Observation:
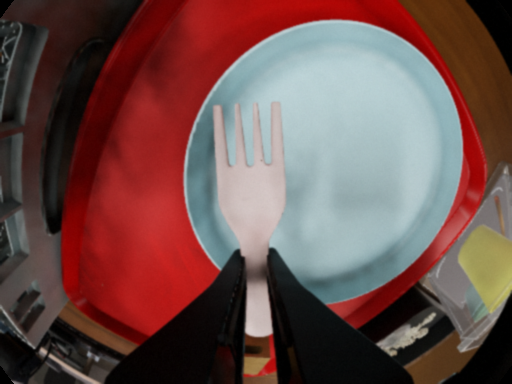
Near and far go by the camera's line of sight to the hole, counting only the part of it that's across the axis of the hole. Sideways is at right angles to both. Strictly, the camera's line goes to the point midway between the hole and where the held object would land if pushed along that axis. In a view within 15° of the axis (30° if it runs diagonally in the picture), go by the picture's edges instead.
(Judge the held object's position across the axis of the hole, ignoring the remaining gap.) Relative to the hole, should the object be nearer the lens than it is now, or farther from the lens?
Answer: Nearer
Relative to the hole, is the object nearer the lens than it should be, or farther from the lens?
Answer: Farther
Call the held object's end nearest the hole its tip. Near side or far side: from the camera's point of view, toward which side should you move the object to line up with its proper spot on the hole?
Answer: Near side
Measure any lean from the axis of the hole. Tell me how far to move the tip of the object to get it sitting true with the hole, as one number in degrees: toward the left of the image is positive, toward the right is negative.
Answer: 11°
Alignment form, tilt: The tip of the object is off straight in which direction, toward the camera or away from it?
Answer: The tip is off straight by 11° away from the camera.
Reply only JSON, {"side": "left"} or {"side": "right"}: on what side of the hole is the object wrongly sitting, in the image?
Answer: {"side": "right"}
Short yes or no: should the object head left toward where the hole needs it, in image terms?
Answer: Yes
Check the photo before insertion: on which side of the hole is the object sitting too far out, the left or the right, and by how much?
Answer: The right, 3.3 mm
